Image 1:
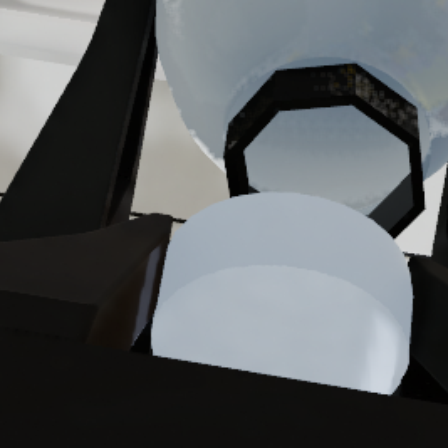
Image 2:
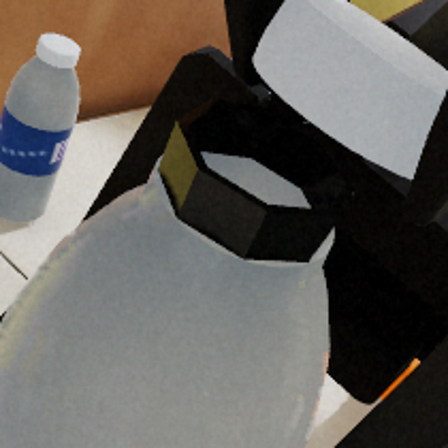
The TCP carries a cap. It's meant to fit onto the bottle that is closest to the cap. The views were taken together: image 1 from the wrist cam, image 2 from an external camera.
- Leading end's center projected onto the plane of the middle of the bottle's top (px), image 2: (327, 152)
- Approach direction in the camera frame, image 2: [-0.45, 0.71, 0.54]
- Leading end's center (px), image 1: (286, 278)
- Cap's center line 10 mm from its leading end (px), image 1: (279, 344)
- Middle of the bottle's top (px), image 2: (270, 155)
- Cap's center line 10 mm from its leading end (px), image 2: (388, 54)
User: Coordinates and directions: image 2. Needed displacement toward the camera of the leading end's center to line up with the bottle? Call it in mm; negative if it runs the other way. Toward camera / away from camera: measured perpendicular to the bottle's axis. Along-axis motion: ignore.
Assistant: 8.2
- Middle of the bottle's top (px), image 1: (324, 183)
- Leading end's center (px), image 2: (347, 117)
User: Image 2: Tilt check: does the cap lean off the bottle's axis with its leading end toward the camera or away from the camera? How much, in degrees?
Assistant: Toward, 13 degrees
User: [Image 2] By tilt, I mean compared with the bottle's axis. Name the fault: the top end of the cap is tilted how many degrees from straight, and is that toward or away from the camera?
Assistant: 13 degrees away from the camera
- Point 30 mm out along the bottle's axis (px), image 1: (314, 338)
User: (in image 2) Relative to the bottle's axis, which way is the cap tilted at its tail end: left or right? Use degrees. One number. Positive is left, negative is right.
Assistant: -5
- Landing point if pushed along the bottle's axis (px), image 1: (288, 248)
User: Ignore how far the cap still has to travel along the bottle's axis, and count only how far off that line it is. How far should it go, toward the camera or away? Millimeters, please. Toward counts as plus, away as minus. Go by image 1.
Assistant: +9.8 mm
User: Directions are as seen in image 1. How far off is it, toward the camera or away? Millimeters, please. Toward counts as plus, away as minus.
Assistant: -9.8 mm
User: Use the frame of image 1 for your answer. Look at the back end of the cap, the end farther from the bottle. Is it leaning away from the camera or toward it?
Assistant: Away
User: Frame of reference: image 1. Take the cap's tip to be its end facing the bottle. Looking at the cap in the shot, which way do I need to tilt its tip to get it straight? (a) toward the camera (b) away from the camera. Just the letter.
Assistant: b
